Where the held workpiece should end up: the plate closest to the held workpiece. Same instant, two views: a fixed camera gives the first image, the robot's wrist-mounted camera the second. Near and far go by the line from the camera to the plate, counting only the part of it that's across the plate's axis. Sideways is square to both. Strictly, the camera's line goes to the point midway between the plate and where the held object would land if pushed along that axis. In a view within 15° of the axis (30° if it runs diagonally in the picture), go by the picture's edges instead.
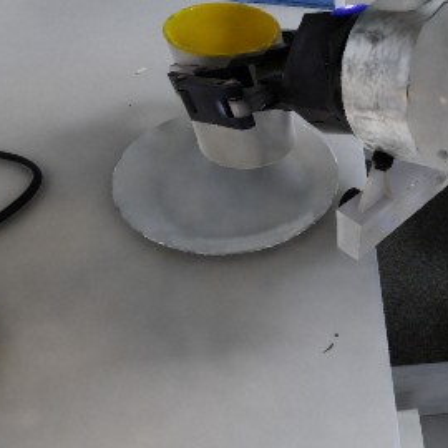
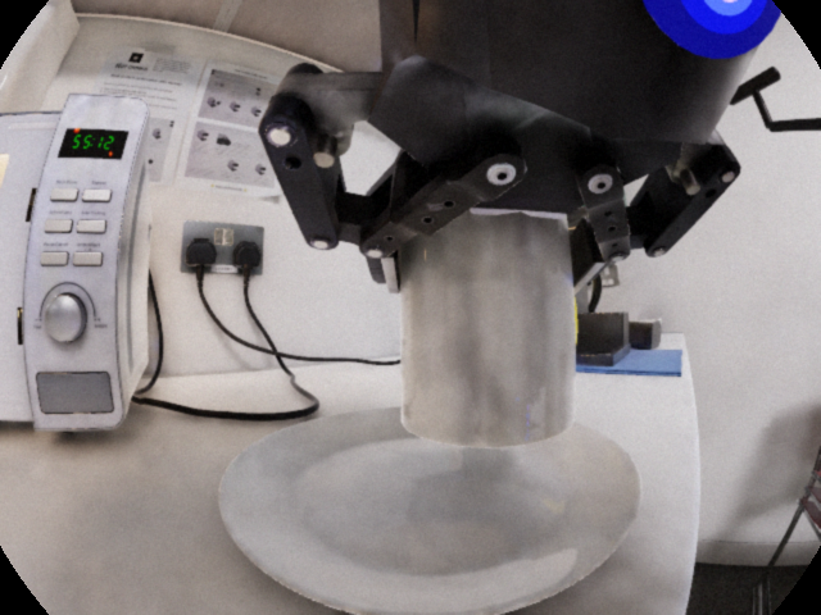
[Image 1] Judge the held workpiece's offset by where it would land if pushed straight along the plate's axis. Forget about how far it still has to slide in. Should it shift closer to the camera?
Yes

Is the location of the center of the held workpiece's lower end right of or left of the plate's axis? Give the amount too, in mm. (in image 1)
20.1 mm right

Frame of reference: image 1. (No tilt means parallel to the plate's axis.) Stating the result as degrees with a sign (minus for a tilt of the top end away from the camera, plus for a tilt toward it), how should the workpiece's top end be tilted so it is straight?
+2.3°

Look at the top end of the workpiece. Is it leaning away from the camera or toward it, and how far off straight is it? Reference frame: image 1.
Away from the camera, 2.3 degrees

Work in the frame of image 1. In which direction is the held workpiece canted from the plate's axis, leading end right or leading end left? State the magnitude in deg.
1.0° right

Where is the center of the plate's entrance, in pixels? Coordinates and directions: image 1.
(231, 171)

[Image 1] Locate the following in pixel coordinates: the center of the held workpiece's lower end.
(248, 139)

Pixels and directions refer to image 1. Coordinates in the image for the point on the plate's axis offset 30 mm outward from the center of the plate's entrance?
(224, 143)

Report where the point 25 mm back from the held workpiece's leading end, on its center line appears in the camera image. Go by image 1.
(243, 114)

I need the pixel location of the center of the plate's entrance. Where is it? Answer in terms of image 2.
(430, 457)

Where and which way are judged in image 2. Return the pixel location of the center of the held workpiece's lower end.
(487, 419)

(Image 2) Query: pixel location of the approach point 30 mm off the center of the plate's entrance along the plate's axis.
(429, 396)

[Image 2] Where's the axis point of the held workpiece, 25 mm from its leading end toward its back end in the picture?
(488, 367)

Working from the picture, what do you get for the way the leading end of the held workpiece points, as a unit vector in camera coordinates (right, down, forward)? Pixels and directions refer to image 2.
[0.02, 1.00, -0.07]

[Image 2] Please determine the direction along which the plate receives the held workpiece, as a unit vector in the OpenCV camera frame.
[0.03, 1.00, -0.03]

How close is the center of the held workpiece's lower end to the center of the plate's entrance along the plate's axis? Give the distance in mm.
16.2 mm

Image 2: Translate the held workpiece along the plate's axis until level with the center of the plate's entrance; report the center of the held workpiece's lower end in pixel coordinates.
(487, 449)

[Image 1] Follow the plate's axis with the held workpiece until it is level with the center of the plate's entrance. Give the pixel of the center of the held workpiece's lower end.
(251, 154)

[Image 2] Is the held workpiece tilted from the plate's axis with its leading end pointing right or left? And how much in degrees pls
0.2° left

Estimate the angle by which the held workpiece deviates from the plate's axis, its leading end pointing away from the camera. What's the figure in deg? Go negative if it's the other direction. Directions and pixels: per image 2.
-2.5

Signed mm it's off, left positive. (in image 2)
-27.0 mm

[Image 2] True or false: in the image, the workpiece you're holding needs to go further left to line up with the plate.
True
